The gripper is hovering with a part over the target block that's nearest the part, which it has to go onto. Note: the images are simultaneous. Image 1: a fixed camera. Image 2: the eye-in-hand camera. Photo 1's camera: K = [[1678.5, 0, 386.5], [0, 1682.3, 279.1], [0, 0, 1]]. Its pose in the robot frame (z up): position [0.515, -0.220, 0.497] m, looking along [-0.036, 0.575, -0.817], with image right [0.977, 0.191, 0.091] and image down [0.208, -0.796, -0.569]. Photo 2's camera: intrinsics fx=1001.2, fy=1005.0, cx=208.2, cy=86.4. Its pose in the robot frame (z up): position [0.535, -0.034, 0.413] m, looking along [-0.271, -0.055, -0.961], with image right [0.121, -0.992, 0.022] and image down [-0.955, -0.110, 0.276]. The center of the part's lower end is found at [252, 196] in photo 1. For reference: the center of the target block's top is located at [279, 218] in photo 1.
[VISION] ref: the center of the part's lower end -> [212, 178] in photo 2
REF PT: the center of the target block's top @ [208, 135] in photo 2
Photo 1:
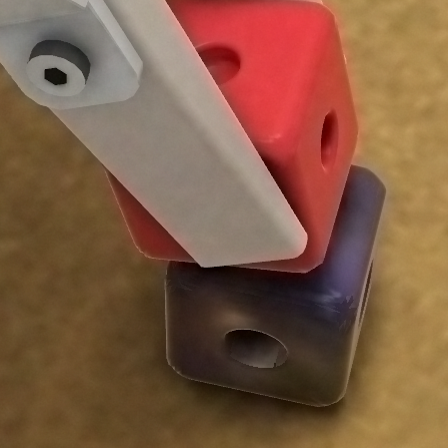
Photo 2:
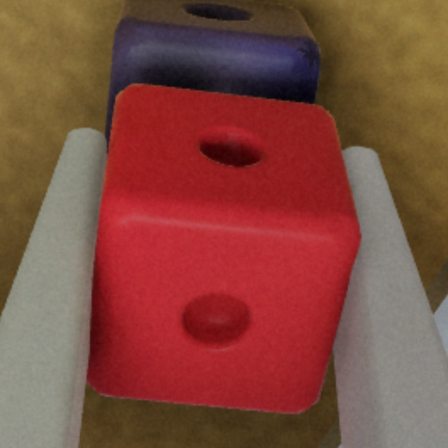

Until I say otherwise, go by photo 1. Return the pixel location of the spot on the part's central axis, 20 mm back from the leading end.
[229, 119]
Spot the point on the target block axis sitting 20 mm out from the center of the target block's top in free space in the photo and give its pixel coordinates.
[284, 147]
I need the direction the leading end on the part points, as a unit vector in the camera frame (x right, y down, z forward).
[0.13, 0.59, 0.80]
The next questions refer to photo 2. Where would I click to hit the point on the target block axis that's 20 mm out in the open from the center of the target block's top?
[211, 180]
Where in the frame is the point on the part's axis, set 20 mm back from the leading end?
[214, 257]
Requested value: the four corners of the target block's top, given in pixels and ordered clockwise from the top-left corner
[117, 26], [321, 49], [293, 237], [99, 218]
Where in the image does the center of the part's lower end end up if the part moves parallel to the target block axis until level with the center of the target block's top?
[211, 164]
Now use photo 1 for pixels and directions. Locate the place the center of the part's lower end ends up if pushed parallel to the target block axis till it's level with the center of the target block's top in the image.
[251, 218]
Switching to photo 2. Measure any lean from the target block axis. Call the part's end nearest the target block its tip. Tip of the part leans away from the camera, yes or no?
No
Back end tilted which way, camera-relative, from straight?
Away from the camera.
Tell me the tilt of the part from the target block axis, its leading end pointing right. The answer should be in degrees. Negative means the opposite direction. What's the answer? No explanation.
+1
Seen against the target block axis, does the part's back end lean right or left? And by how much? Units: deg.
Left, 1°
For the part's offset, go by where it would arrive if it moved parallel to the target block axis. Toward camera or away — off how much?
5 mm away from the camera.
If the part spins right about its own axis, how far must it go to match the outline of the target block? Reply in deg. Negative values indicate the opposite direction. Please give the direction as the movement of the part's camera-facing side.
-1
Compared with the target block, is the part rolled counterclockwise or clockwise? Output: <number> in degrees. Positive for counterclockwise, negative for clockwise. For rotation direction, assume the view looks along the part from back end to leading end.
-1
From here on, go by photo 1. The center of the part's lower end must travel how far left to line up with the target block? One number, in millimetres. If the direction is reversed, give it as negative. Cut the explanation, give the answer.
-5
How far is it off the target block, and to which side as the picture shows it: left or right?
5 mm to the left
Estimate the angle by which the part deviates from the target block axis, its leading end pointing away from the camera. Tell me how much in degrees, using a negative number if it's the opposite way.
-1
